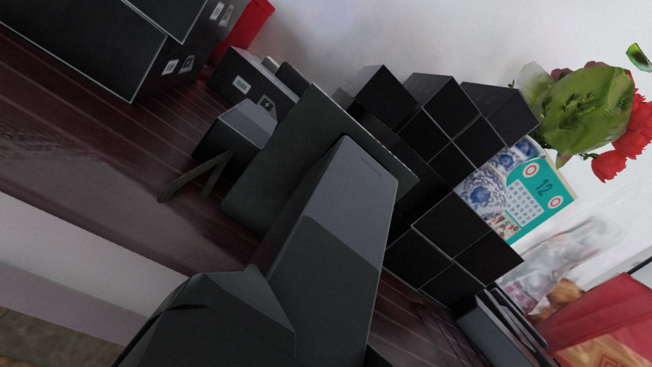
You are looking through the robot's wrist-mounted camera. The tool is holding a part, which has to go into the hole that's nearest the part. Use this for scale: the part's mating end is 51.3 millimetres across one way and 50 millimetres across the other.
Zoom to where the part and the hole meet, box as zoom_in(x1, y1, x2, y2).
zoom_in(270, 30, 600, 360)
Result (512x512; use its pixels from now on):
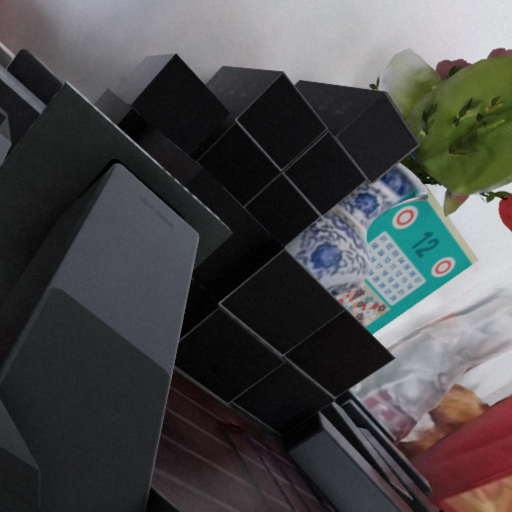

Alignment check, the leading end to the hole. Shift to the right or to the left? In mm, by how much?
Left, 3.5 mm

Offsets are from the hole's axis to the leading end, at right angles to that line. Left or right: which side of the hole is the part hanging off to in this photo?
right

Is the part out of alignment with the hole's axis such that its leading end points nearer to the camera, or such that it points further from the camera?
Nearer

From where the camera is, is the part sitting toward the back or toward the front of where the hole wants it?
front

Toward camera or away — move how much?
5.4 mm away from the camera.

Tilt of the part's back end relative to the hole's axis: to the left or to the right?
Left

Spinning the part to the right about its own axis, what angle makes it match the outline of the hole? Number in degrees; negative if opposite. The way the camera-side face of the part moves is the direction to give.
+1.1

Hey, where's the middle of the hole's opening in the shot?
[118, 225]

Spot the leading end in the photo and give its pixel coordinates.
[125, 225]

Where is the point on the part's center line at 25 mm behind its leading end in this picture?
[111, 259]

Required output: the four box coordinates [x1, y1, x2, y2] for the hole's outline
[48, 155, 187, 284]

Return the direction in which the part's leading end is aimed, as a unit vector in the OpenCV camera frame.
[0.33, -0.63, 0.70]

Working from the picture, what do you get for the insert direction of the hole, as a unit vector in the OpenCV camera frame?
[-0.04, -0.42, 0.90]

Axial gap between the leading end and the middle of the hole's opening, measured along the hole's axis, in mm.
14.8 mm

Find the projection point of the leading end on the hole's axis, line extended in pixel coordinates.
[122, 237]

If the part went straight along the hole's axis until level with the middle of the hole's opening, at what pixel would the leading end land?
[121, 213]

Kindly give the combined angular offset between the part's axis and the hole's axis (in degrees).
27.4 deg
